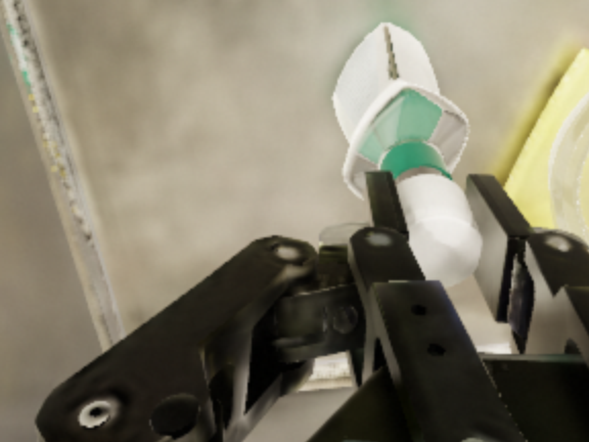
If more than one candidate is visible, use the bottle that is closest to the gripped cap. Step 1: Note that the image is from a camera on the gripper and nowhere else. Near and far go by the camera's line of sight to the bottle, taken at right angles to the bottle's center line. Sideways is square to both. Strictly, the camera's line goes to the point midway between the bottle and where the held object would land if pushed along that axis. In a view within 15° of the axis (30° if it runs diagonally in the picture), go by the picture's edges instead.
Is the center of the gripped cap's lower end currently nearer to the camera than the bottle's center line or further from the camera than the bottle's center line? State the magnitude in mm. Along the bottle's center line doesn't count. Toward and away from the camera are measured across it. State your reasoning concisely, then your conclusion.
Leading end at [423, 210], bottle at [420, 195]
Gap along the axis ≈ 12.2 mm
Pushed straight on, it lands at [416, 189]
Its miss has a component of 7.0 px nearer to the camera
Scale that way ≈ 3.09 px/mm
Offset = 7.0 / 3.09 = 2.3 mm
=> 2.3 mm nearer
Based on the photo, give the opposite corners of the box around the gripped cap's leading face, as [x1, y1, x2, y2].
[381, 174, 467, 244]
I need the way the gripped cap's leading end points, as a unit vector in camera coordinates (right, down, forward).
[0.00, -0.49, 0.87]
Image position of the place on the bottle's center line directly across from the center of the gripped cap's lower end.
[428, 216]
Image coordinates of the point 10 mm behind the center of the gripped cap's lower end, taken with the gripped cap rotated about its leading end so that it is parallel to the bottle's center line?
[430, 229]
